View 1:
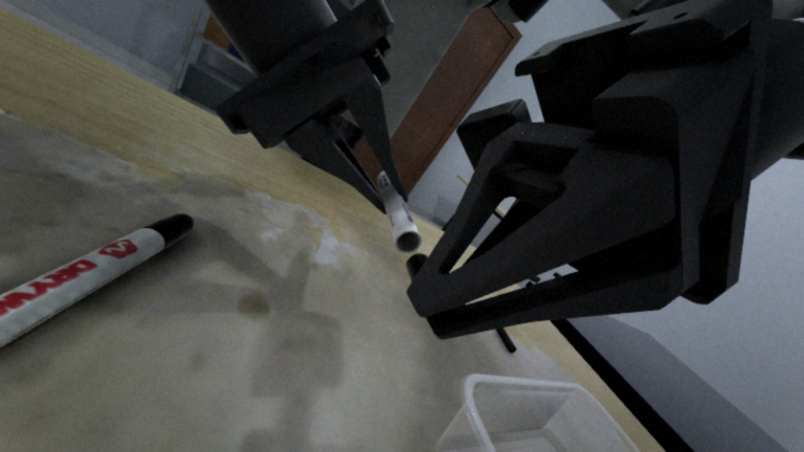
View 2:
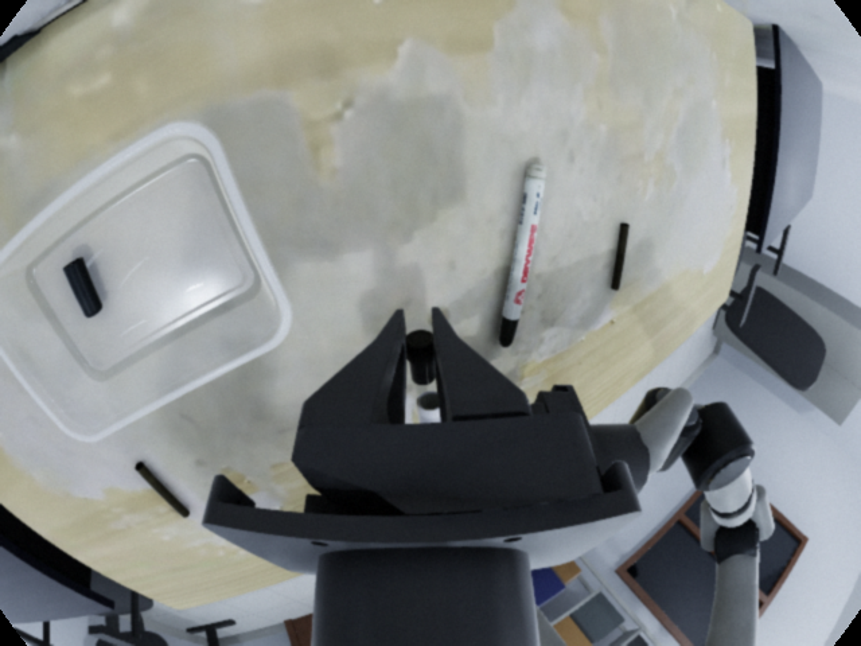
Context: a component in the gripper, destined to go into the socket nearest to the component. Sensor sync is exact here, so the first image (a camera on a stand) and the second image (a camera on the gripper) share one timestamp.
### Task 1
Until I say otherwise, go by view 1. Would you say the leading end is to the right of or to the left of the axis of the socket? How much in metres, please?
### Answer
right, 0.0007 m
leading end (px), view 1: [417, 263]
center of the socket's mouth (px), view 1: [408, 242]
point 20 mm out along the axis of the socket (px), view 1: [416, 265]
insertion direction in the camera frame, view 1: [-0.17, -0.47, 0.86]
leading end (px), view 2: [423, 377]
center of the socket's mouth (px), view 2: [430, 400]
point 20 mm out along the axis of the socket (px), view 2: [427, 370]
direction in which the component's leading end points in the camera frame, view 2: [0.06, 0.80, 0.59]
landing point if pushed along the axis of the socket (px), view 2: [426, 401]
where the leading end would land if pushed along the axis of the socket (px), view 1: [410, 244]
